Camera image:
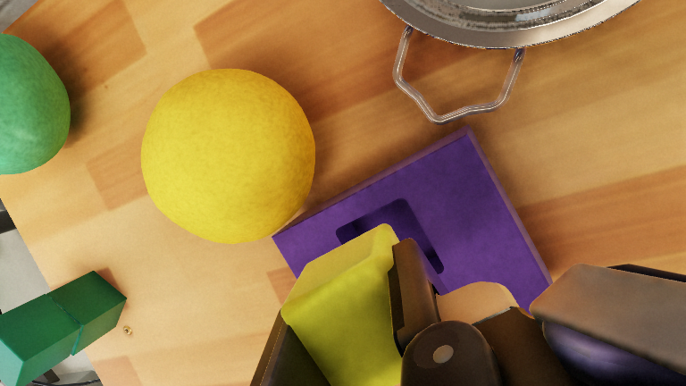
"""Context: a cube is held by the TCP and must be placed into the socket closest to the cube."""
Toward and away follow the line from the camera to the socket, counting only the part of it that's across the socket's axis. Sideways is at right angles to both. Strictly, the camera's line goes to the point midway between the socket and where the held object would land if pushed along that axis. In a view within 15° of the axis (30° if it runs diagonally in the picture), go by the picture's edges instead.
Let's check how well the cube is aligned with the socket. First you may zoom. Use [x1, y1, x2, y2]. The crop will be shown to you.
[190, 80, 480, 370]
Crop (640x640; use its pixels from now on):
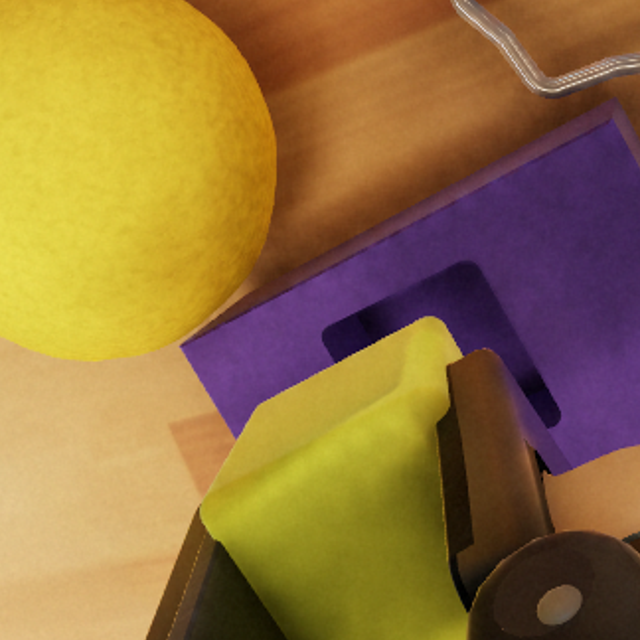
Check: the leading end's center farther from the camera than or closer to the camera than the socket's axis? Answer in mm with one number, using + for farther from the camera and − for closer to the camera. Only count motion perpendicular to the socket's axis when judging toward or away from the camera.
-0.3
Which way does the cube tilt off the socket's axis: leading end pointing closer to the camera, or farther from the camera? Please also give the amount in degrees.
farther, 10°
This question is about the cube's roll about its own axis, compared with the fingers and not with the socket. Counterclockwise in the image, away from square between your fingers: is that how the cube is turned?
No
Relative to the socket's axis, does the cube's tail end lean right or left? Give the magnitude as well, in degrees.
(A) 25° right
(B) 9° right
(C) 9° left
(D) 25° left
B
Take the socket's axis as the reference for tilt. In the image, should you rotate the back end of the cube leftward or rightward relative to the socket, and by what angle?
Leftward, 9°
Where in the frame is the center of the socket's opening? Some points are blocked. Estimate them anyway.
(436, 374)
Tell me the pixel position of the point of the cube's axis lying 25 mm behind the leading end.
(382, 548)
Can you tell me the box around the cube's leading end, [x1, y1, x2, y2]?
[252, 307, 543, 576]
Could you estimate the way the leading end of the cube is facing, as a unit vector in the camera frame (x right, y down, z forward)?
[0.12, -0.19, 0.97]
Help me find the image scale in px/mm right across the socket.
6.2
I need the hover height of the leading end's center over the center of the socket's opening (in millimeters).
25.0 mm
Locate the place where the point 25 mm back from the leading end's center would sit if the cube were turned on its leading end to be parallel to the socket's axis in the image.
(335, 560)
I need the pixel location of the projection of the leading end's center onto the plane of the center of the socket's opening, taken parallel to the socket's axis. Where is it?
(435, 372)
